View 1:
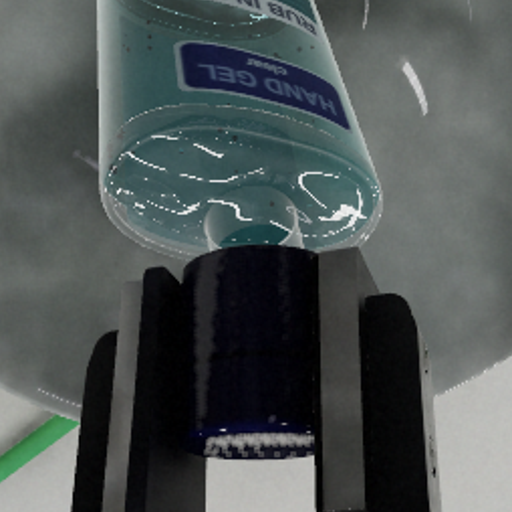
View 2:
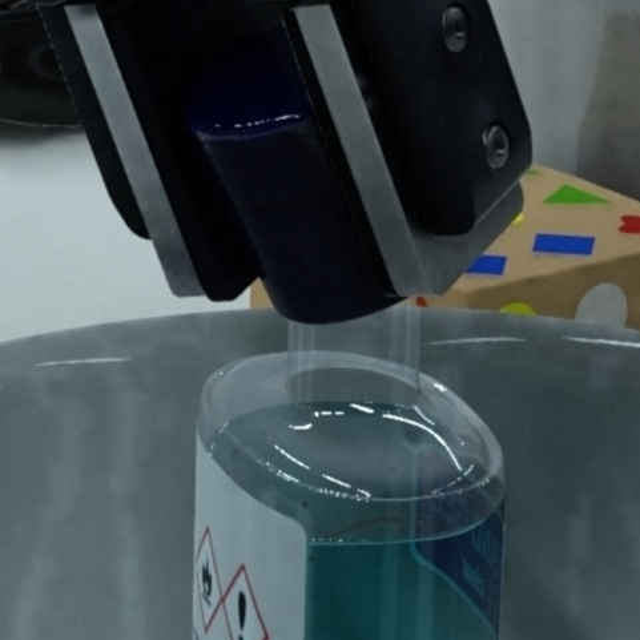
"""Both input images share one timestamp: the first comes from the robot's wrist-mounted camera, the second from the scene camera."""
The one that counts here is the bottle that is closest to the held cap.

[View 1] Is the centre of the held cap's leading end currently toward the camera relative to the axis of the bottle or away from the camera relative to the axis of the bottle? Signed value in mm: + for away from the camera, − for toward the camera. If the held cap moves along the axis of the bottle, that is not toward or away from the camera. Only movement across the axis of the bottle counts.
-2.4
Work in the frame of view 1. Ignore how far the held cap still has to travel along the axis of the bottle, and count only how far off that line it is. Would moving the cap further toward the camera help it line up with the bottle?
No
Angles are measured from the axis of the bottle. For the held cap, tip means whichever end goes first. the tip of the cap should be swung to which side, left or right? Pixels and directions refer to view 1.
left
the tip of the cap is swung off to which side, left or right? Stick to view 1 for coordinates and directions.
right
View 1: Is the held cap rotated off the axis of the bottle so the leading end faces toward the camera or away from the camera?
toward
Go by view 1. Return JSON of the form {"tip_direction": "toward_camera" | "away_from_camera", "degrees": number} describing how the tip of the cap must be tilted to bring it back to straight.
{"tip_direction": "away_from_camera", "degrees": 24}
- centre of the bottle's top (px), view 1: [249, 221]
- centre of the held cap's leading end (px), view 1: [260, 272]
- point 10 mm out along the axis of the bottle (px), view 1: [257, 263]
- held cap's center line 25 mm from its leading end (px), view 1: [262, 436]
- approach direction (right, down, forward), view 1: [-0.16, -0.67, 0.73]
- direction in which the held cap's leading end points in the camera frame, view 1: [-0.02, -0.92, 0.39]
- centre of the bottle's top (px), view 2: [350, 387]
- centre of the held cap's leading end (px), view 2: [369, 263]
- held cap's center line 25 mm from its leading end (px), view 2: [287, 80]
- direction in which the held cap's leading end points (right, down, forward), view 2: [0.39, 0.80, 0.46]
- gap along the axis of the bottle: 14.4 mm
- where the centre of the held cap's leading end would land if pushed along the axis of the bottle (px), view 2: [366, 383]
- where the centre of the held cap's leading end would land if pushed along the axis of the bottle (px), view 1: [249, 211]
